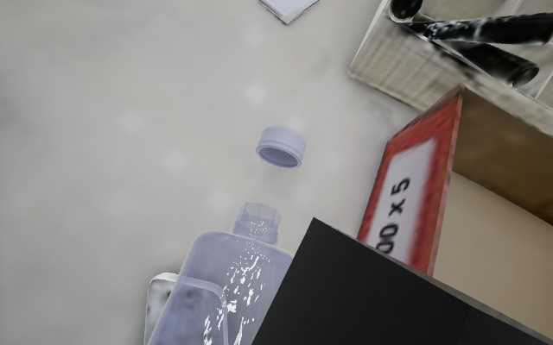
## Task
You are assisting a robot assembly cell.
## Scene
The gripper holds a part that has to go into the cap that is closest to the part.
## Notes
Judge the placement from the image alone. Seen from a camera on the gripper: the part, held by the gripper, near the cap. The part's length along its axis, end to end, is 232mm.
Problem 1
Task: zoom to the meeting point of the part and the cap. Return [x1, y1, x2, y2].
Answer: [130, 50, 380, 300]
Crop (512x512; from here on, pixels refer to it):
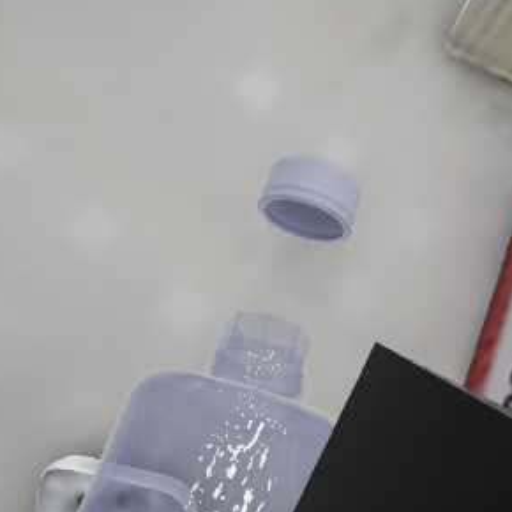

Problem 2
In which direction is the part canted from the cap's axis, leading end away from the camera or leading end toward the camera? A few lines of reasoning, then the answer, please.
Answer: If it were straight, the part would be seen about 83° from end-on
It's seen about 69° from end-on
Its back end leans 83 - 69 = 14° toward the camera, so its leading end points away from the camera
=> away

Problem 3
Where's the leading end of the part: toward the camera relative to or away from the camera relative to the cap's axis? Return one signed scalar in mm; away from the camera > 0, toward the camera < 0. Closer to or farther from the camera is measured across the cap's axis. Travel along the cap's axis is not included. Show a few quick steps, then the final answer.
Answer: Leading end at [269, 331], cap at [303, 221]
Gap along the axis ≈ 34.6 mm
Pushed straight in, it lands at [302, 228]
Its miss has a component of 7.3 px away from the camera
Scale that way ≈ 1.21 px/mm
Offset = 7.3 / 1.21 = 6.0 mm
=> 6.0

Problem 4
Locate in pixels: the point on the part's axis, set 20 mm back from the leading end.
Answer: [249, 398]

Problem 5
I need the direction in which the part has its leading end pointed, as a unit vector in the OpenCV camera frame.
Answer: [0.23, -0.81, 0.54]

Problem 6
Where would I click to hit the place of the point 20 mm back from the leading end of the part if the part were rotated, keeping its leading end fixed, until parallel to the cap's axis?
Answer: [246, 399]
